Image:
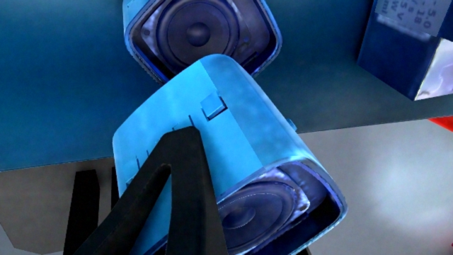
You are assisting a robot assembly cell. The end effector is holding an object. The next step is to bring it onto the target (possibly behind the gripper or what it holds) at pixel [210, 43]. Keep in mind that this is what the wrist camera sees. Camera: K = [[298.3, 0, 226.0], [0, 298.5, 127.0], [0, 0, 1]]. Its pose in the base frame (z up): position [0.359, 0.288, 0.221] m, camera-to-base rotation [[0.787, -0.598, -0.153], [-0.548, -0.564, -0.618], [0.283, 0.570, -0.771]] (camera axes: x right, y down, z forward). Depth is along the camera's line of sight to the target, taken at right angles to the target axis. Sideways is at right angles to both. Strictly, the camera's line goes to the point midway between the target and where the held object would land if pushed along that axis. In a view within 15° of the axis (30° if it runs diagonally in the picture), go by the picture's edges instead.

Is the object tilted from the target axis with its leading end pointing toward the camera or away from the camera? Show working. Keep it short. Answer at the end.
If it were straight, the object would be seen about 38° from end-on
It's seen about 45° from end-on
Its tail end leans 45 - 38 = 7° away from the camera, so its leading end points toward the camera
Final answer: toward

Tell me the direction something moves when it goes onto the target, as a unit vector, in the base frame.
[0.00, 0.00, -1.00]

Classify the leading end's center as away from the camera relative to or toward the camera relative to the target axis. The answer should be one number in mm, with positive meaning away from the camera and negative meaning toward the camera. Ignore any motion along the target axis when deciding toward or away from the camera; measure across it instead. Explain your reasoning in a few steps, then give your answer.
Leading end at (203, 131), target at (210, 43)
Gap along the axis ≈ 33.6 mm
Pushed straight on, it lands at (191, 99)
Its miss has a component of 41.2 px away from the camera
Scale that way ≈ 1.55 px/mm
Offset = 41.2 / 1.55 = 26.6 mm
Final answer: +26.6

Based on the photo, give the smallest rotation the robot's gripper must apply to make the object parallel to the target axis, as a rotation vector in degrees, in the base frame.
[-7, 0, 0]

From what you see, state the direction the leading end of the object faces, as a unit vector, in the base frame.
[0.00, 0.12, -0.99]

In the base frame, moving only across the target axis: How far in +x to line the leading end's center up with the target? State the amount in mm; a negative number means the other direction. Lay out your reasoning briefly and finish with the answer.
Move right ≈ 24.7 mm, along [0.97, -0.23, 0.00]
Move away from the camera ≈ -26.6 mm, along [-0.23, -0.97, 0.00]
x: 24.7 × 0.97 + -26.6 × -0.23 = 30.1 mm
Final answer: +30.1

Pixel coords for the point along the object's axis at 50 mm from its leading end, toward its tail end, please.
(239, 210)

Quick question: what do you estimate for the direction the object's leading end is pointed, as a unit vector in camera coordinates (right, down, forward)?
[-0.35, -0.63, 0.69]

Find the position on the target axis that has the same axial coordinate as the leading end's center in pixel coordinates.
(227, 68)
